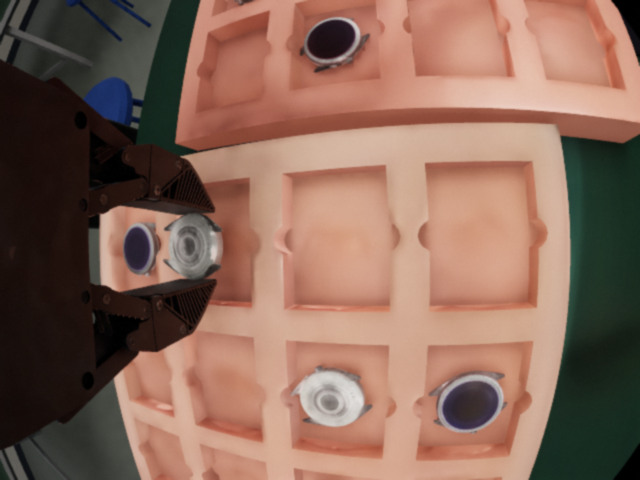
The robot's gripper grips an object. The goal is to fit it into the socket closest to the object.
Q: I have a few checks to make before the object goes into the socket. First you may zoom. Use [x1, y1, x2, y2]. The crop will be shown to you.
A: [60, 110, 340, 390]
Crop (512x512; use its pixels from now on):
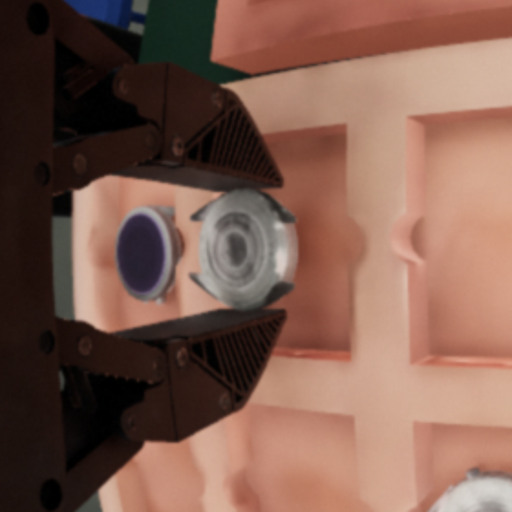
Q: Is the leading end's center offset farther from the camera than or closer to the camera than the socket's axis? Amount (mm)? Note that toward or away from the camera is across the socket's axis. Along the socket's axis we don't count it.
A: 8 mm farther
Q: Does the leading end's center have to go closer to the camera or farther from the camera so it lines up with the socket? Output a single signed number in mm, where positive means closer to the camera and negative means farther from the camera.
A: 8
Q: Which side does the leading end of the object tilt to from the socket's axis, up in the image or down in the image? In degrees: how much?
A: 0 deg
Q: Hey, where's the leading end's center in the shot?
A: (253, 249)
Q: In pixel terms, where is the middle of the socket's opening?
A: (275, 244)
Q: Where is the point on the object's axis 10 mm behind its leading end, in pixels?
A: (234, 249)
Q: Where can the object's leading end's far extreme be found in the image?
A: (211, 250)
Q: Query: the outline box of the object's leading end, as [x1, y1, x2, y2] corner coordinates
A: [211, 190, 300, 308]
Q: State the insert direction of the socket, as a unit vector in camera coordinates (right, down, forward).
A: [0.30, 0.00, 0.95]
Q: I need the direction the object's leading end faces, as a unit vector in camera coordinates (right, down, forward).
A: [0.30, 0.00, 0.95]
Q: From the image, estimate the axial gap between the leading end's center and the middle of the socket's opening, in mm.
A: 3
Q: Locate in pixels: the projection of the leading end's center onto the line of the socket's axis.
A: (270, 244)
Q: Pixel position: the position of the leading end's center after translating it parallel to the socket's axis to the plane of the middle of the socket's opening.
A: (258, 249)
